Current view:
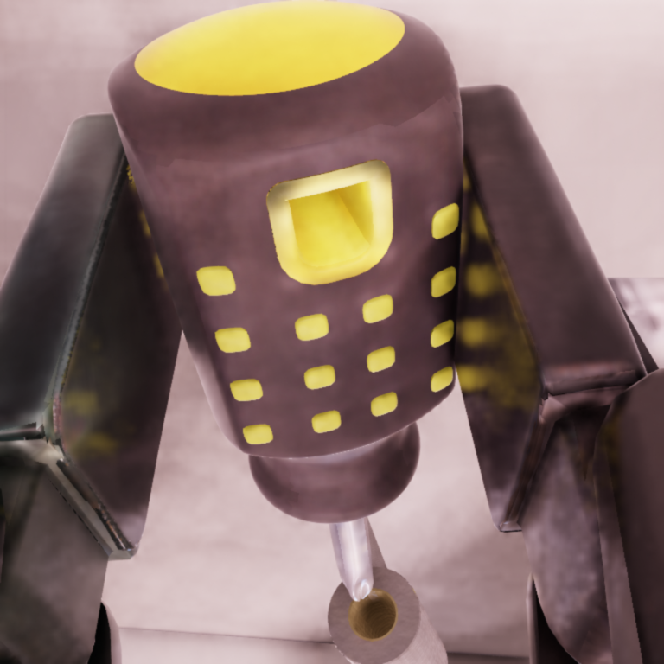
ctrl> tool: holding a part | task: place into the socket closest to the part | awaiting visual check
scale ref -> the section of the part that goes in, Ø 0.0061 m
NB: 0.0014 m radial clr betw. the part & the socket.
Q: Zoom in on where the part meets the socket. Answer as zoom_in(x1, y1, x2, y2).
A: zoom_in(250, 484, 430, 664)
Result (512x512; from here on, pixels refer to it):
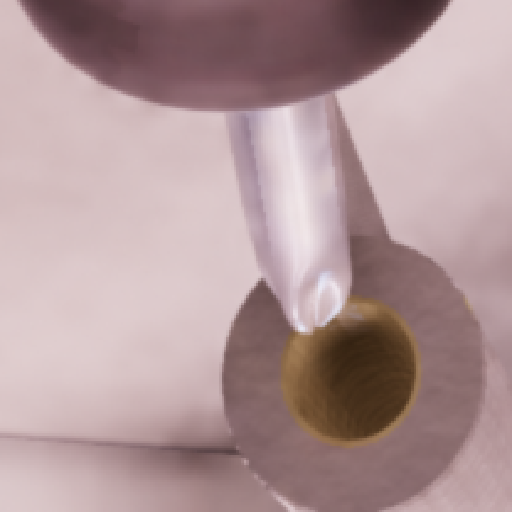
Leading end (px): (312, 322)
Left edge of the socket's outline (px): (285, 374)
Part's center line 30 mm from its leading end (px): (270, 58)
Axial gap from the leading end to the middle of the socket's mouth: 6.1 mm
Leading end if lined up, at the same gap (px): (329, 342)
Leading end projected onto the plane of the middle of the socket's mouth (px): (332, 349)
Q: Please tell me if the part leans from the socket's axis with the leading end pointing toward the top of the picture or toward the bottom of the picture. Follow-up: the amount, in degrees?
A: Down, 9 degrees
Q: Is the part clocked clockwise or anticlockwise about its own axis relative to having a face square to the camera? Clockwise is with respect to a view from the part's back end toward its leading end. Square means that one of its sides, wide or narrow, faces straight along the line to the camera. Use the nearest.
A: Anticlockwise
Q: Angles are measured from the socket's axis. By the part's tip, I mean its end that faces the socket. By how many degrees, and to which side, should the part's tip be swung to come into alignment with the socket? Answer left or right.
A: 9 degrees, right
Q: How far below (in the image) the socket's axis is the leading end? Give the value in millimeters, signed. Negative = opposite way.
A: -1.4
